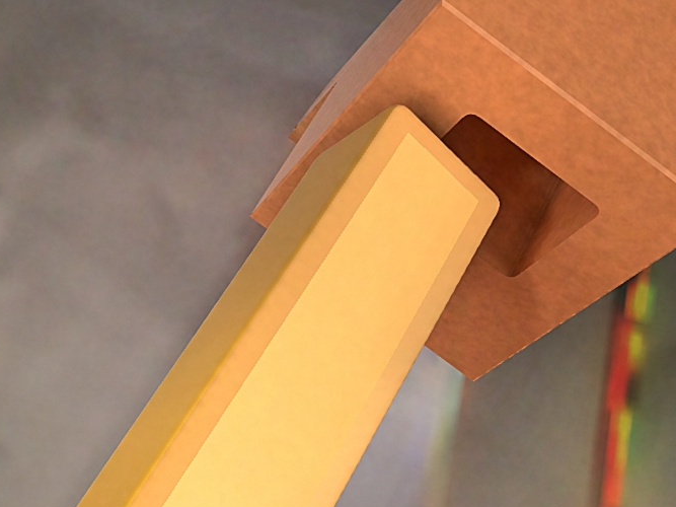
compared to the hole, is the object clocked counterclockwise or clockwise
clockwise
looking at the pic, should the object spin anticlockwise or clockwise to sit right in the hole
anticlockwise
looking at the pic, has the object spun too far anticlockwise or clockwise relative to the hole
clockwise
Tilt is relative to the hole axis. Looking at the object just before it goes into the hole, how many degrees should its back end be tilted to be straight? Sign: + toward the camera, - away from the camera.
+5°
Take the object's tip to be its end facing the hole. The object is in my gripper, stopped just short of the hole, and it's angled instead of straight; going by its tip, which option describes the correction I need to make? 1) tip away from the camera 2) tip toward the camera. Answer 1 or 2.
1
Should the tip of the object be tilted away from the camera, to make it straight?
Yes
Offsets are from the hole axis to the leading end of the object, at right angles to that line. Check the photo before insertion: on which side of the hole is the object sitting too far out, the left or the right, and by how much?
The left, 14.0 mm
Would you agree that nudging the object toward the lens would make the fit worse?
Yes
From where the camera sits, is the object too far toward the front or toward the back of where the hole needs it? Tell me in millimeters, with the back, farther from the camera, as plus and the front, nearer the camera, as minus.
-0.8 mm
